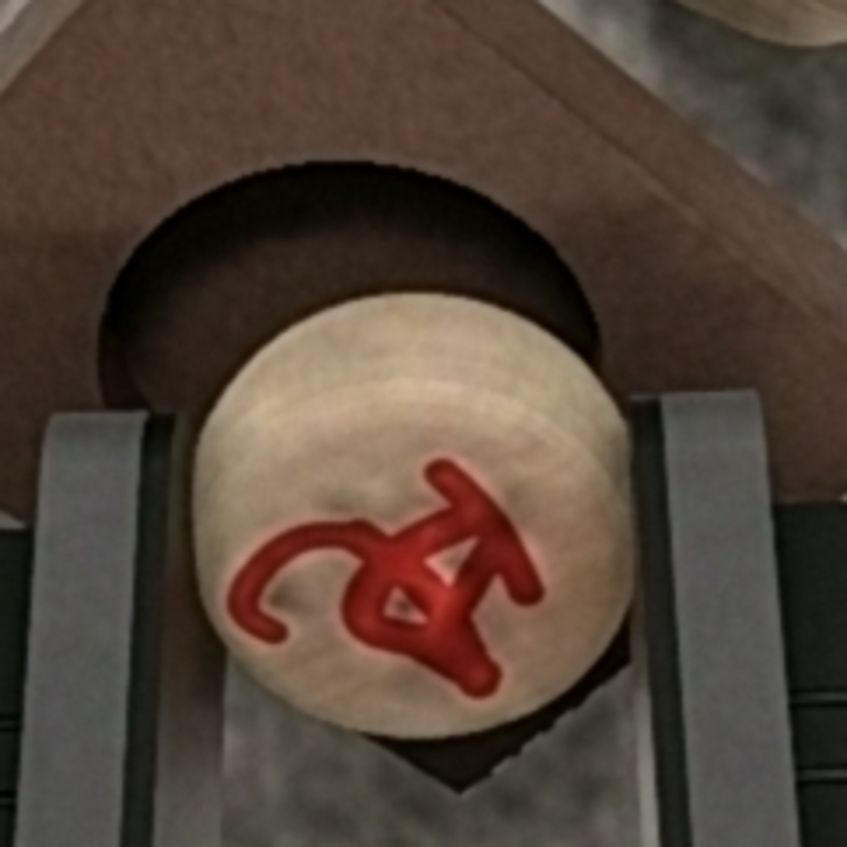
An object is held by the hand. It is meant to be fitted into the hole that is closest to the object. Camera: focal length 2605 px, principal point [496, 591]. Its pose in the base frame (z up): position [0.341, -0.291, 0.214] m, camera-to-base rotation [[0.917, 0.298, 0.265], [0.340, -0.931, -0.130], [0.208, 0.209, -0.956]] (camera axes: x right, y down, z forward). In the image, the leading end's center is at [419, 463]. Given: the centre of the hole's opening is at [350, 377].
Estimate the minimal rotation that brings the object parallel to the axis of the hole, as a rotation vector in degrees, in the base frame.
[5, 2, 1]
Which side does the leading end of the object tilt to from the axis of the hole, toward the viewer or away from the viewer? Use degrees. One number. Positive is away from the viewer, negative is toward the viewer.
5
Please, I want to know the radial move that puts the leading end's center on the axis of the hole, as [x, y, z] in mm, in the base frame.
[-3.5, -2.6, -1.6]
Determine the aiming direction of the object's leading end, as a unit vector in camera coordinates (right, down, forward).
[0.00, -0.60, 0.80]
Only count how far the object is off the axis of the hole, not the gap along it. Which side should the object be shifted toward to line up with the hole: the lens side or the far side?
the far side
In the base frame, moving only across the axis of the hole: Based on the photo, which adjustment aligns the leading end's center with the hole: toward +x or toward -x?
-x
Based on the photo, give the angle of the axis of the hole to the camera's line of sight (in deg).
37
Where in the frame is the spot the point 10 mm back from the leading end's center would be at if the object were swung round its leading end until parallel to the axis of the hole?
[414, 579]
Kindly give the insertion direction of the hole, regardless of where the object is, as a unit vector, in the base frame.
[0.00, 0.52, -0.85]
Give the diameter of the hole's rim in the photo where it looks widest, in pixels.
507
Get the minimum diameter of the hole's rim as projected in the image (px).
404
